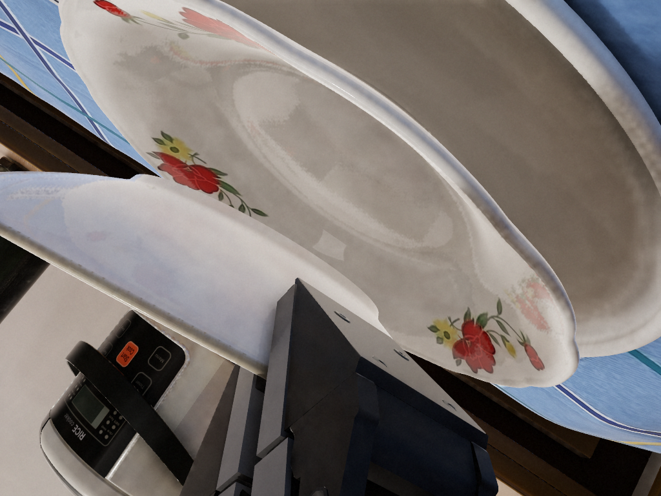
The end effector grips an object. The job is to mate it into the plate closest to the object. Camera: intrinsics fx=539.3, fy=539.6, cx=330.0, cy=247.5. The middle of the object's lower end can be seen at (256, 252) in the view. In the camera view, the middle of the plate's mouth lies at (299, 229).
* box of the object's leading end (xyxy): [131, 173, 380, 318]
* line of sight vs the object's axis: 81°
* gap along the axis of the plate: 11.6 mm
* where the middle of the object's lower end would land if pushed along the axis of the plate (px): (276, 226)
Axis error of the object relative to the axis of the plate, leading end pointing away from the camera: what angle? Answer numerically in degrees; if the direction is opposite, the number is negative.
-1
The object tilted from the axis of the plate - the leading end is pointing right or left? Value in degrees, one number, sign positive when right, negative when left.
-7
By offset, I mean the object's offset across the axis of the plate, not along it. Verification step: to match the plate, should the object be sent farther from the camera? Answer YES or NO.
NO
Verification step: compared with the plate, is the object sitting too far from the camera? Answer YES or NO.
YES
